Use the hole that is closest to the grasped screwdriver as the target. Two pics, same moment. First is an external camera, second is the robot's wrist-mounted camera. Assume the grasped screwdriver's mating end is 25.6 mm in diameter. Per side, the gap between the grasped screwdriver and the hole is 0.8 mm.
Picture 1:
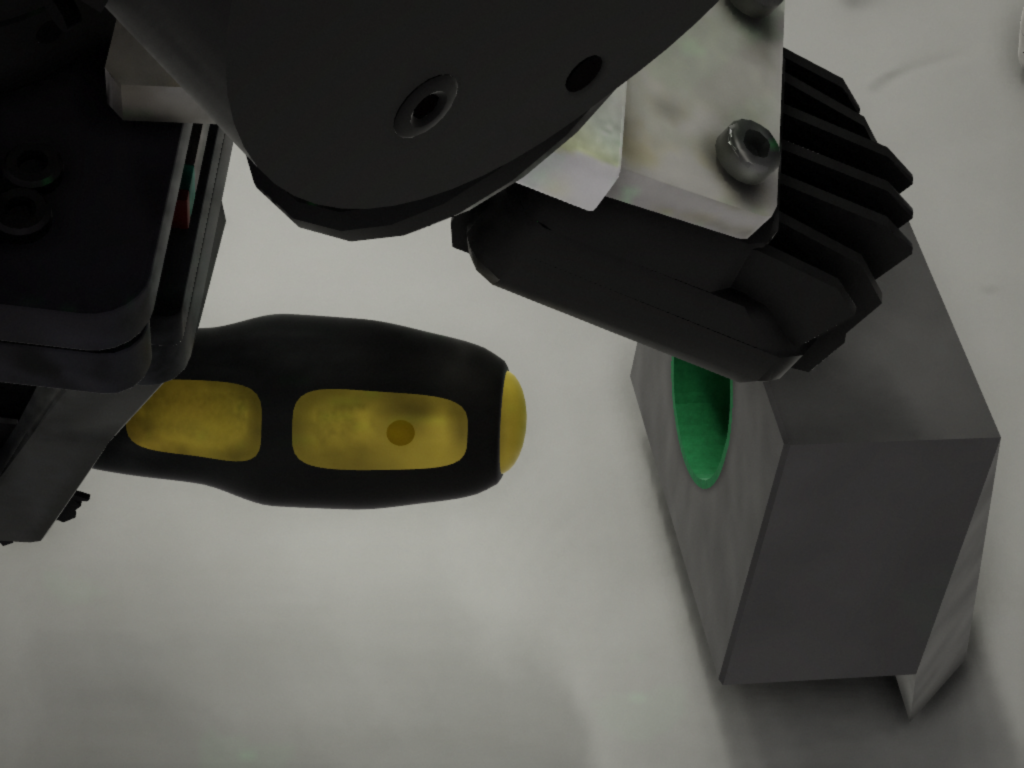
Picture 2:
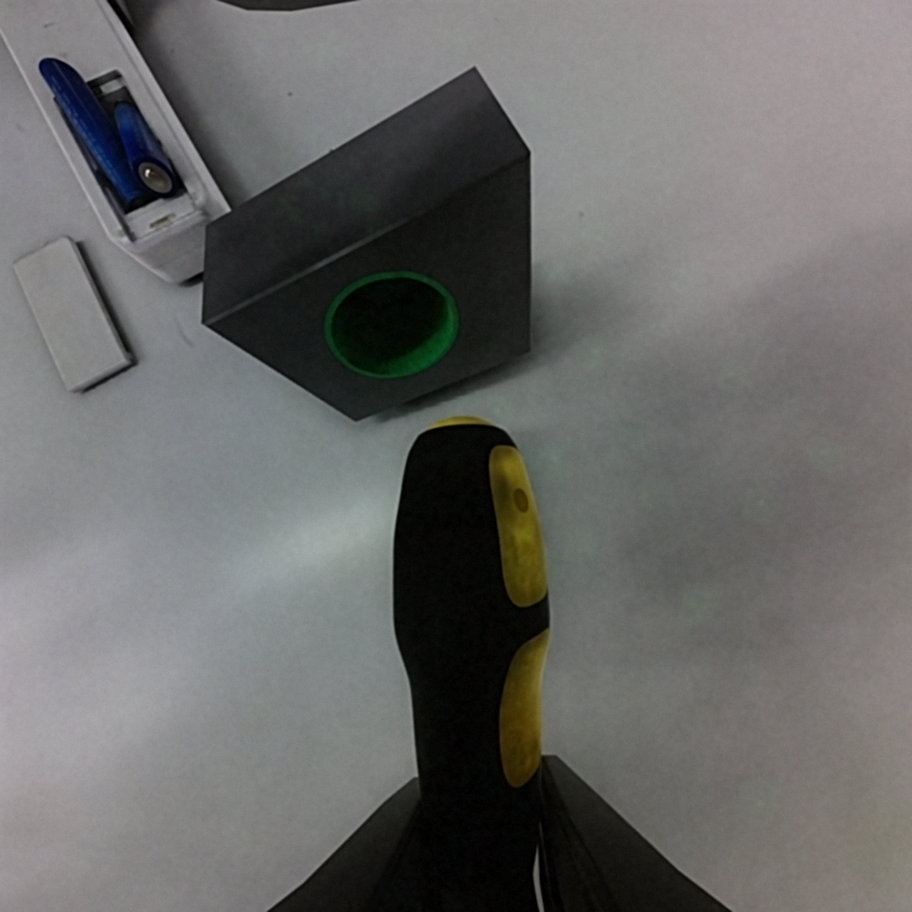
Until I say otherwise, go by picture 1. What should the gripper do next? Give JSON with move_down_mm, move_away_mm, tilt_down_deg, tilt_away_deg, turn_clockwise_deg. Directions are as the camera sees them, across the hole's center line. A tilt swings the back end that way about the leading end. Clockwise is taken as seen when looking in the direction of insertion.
{"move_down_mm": -4.9, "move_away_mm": 7.2, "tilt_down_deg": 5, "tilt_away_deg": -16, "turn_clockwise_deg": 0}
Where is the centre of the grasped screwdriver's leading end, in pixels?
[526, 423]
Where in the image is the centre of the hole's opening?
[700, 381]
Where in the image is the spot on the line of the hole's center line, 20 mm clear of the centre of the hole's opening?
[559, 385]
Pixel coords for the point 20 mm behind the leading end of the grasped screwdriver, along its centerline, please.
[377, 415]
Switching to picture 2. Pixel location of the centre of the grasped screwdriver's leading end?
[460, 419]
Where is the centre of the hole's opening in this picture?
[395, 335]
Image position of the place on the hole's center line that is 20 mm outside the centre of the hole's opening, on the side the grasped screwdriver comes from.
[415, 409]
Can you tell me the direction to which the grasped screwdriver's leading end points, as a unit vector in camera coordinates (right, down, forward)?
[-0.05, -0.99, 0.15]
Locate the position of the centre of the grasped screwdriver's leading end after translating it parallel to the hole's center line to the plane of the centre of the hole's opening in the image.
[427, 314]
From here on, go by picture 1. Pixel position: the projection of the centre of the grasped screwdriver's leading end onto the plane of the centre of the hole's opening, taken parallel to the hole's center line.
[716, 417]
